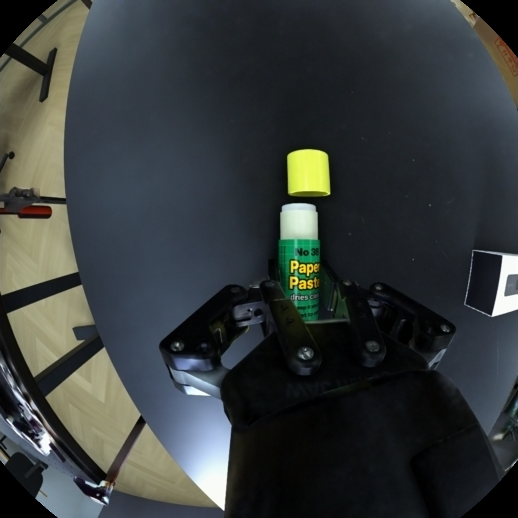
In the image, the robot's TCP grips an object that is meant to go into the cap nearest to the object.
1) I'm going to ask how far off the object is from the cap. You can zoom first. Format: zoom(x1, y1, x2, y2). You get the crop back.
zoom(240, 160, 430, 350)
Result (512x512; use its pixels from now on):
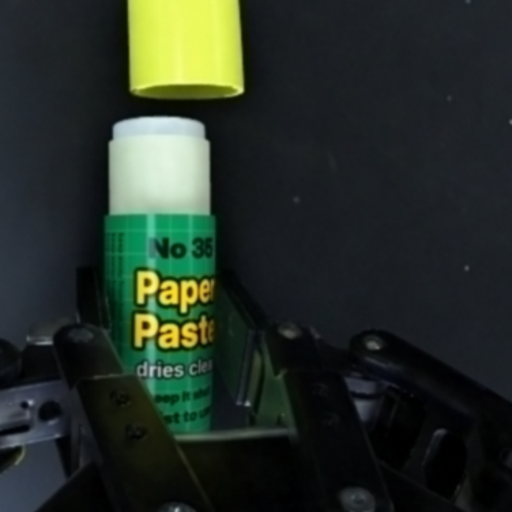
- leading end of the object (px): (158, 125)
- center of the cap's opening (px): (187, 91)
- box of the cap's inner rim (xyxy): [135, 83, 238, 98]
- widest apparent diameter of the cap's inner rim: 103 px
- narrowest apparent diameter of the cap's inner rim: 15 px
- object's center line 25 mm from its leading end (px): (159, 217)
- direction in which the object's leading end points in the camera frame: [0.00, -1.00, -0.05]
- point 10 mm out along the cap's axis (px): (187, 128)
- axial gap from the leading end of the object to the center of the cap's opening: 8.7 mm
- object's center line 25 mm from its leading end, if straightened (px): (159, 217)
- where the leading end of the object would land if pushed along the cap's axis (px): (157, 93)

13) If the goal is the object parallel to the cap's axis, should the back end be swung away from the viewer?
yes

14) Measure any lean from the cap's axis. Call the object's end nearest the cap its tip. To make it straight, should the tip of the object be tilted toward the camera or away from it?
The tip should be tilted 5° toward the camera.

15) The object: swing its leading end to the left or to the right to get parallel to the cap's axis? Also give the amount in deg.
0°

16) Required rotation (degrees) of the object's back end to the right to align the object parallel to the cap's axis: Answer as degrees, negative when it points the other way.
0

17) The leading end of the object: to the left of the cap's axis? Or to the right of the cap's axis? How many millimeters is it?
left, 7.8 mm

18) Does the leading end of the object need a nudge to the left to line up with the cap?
no

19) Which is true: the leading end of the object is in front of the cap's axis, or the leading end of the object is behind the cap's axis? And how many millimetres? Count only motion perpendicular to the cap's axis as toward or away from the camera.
Can't tell exactly from this view: somewhere between 6.0 mm in front and 5.0 mm behind. A closer look or another angle would help.
